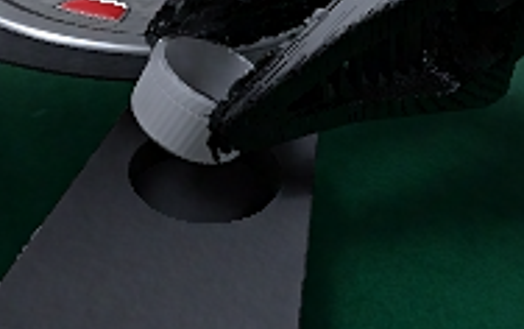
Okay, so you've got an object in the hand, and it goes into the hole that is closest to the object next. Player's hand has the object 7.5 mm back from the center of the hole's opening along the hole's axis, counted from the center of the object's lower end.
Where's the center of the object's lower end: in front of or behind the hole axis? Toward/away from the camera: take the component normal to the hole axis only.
behind
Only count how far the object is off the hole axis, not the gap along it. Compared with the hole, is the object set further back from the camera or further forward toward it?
Further back
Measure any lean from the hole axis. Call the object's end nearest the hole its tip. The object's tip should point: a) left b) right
b
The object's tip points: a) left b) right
a
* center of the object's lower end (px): (187, 121)
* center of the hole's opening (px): (207, 168)
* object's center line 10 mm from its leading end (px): (206, 89)
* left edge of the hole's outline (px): (129, 163)
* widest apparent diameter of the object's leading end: 123 px
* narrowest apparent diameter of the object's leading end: 68 px
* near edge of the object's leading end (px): (181, 159)
